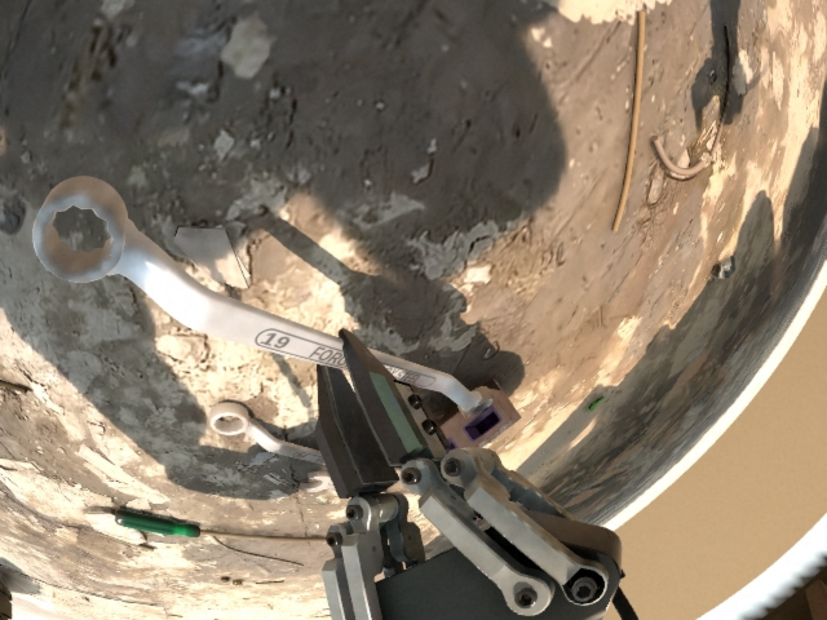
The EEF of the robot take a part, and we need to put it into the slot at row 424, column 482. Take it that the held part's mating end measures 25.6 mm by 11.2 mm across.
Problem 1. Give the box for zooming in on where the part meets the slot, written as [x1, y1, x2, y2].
[410, 330, 540, 460]
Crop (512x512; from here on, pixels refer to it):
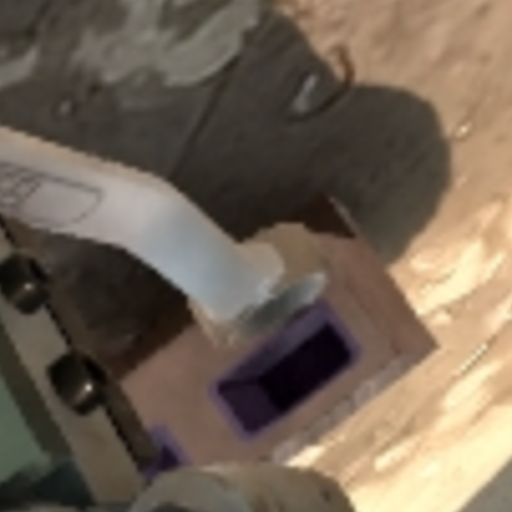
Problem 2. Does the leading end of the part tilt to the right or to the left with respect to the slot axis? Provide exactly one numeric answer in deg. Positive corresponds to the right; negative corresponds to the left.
3
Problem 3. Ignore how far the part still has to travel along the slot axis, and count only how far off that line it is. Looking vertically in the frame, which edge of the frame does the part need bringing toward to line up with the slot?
The bottom edge
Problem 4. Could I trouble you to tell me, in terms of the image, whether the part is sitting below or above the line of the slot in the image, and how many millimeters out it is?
Above, 16.9 mm
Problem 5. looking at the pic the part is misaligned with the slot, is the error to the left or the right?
to the right
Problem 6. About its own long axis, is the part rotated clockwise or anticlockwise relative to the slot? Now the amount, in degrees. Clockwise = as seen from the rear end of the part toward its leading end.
0°
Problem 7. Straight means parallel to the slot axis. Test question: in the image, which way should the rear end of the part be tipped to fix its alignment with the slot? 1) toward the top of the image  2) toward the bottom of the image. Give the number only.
2
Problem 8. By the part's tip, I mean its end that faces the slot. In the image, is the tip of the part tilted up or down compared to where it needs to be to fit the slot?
down
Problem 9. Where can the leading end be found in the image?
(282, 289)
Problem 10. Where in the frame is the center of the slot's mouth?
(283, 372)
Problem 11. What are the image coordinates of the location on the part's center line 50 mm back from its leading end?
(182, 270)
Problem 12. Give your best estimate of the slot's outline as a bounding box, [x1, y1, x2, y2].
[213, 305, 356, 438]
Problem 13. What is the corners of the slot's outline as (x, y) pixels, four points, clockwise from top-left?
(213, 385), (317, 305), (356, 357), (250, 438)
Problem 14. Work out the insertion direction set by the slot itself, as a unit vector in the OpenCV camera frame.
[0.44, 0.25, 0.86]
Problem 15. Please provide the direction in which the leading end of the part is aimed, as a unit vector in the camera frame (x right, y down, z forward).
[0.49, 0.29, 0.82]
